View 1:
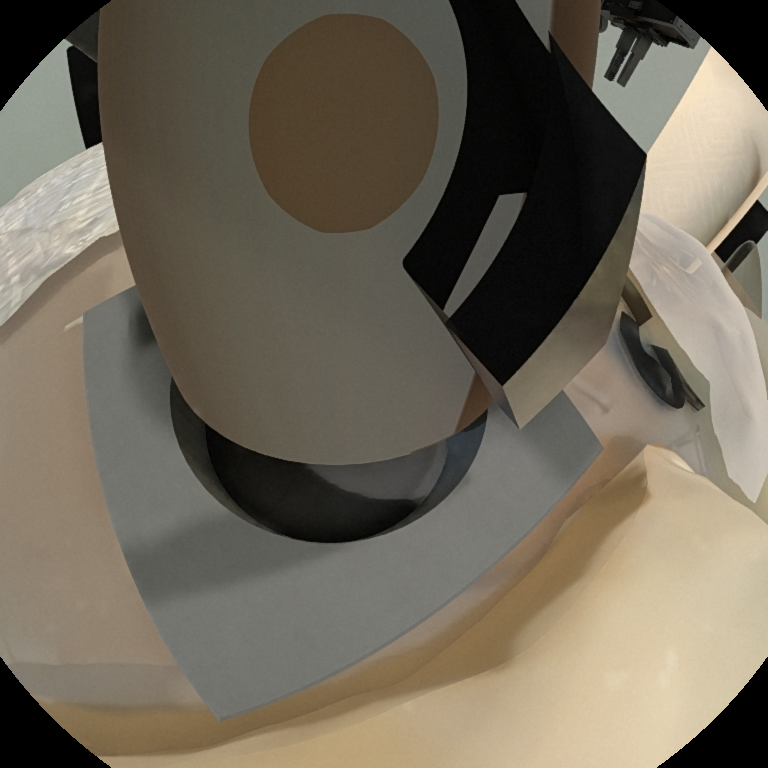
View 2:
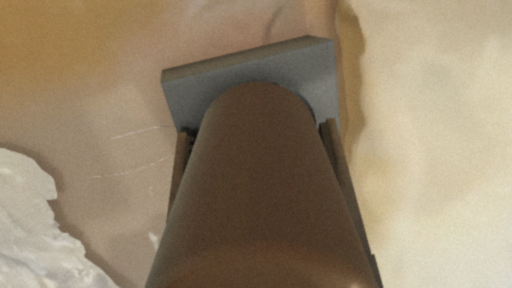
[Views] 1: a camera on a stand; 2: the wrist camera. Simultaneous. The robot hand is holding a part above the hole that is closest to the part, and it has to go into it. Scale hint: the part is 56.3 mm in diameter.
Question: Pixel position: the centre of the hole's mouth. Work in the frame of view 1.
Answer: (330, 365)
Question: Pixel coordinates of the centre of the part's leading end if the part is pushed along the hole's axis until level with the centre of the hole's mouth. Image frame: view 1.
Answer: (339, 336)
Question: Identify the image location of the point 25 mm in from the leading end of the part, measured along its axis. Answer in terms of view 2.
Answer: (258, 161)
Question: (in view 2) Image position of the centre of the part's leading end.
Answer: (258, 138)
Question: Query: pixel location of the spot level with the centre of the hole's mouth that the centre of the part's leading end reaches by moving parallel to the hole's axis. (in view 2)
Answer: (254, 133)
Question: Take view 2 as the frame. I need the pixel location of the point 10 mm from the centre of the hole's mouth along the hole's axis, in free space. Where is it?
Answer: (270, 145)
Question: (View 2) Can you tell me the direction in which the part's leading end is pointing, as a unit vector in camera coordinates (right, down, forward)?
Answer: [0.00, -0.40, 0.92]
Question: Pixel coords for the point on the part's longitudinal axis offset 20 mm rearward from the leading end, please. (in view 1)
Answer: (341, 194)
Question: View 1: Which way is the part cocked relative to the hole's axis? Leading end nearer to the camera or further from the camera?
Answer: Nearer
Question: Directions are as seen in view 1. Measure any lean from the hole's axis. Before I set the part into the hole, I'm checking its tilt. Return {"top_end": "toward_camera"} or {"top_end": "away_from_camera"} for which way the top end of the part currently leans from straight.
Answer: {"top_end": "away_from_camera"}
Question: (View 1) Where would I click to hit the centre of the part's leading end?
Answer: (341, 312)
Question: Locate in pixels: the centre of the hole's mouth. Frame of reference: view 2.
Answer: (265, 138)
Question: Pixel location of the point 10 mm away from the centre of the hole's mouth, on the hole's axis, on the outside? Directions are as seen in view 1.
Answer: (333, 330)
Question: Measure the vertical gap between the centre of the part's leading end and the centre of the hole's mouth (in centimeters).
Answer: 0.67
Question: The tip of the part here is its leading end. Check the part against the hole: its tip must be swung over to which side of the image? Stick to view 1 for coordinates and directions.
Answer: Left
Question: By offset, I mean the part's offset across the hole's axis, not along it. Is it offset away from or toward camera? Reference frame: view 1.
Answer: Away
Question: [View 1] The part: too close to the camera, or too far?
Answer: Too far
